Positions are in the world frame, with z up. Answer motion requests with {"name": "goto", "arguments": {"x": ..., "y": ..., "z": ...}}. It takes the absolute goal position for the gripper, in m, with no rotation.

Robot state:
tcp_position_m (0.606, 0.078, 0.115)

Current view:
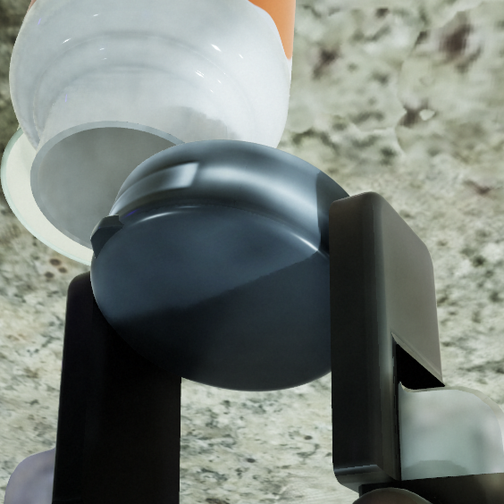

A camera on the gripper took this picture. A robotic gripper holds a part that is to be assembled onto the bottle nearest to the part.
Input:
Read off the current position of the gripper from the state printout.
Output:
(0.606, 0.078, 0.115)
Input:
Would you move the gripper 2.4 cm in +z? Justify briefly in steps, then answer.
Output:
Now at (0.606, 0.078, 0.115)
Move by (0.000, 0.000, 0.024)
x: 0.606 + 0.000 = 0.606
y: 0.078 + 0.000 = 0.078
z: 0.115 + 0.024 = 0.139
=> {"name": "goto", "arguments": {"x": 0.606, "y": 0.078, "z": 0.139}}
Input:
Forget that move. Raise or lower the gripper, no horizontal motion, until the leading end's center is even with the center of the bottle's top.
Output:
{"name": "goto", "arguments": {"x": 0.606, "y": 0.078, "z": 0.106}}
